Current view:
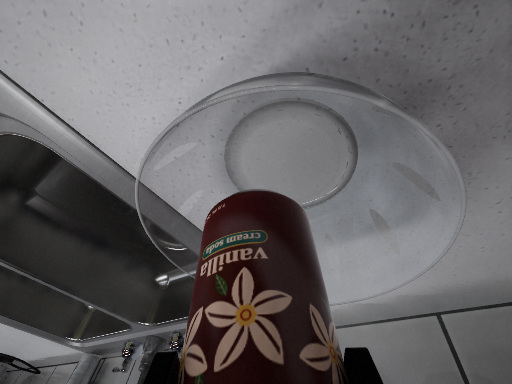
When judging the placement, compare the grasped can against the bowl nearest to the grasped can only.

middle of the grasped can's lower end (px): (256, 218)
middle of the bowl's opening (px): (286, 240)
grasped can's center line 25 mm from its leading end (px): (257, 255)
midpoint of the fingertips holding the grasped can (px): (261, 356)
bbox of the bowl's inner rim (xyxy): [138, 91, 461, 305]
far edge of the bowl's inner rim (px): (276, 304)
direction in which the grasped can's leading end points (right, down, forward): [-0.02, -0.67, 0.74]
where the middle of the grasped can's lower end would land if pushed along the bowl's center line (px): (258, 209)
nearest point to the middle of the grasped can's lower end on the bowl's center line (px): (285, 248)
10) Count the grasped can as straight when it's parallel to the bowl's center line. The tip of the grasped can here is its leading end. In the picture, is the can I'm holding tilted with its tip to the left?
Yes
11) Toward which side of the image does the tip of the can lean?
Left
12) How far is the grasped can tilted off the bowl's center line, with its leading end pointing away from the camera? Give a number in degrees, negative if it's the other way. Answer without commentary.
0
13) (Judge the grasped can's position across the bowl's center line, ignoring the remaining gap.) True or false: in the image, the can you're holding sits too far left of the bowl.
True
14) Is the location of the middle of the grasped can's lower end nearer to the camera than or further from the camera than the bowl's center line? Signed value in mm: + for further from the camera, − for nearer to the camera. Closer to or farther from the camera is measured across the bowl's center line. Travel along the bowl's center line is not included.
-26.3
